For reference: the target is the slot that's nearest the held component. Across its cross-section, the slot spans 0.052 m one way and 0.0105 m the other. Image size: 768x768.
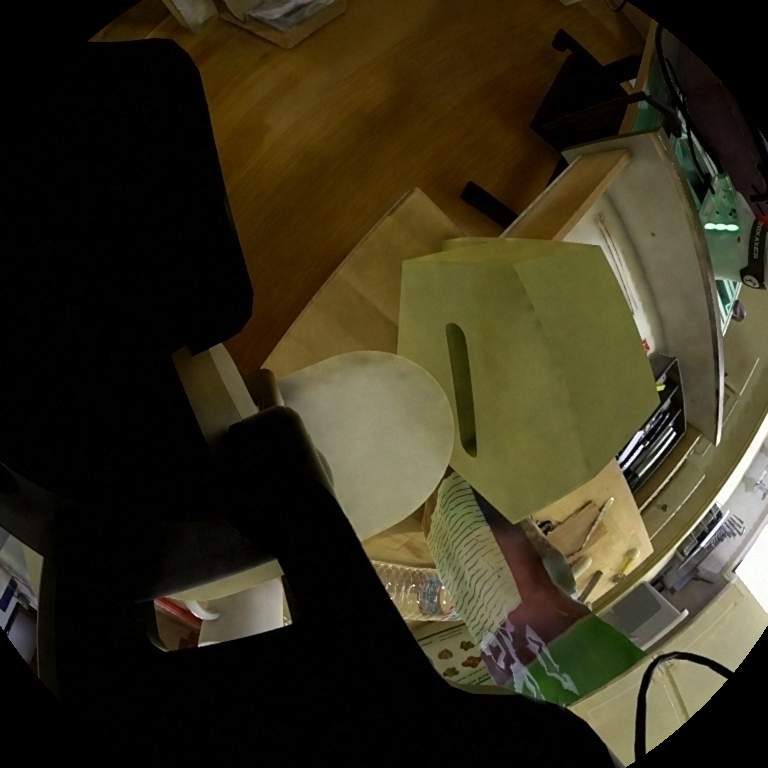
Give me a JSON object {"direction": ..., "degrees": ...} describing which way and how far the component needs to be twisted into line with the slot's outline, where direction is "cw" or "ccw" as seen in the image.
{"direction": "cw", "degrees": 4}
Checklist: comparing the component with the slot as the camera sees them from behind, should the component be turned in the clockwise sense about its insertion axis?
Yes
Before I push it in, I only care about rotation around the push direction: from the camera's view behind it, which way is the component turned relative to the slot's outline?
Counterclockwise
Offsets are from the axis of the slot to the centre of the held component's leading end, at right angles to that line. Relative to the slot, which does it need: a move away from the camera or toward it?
away
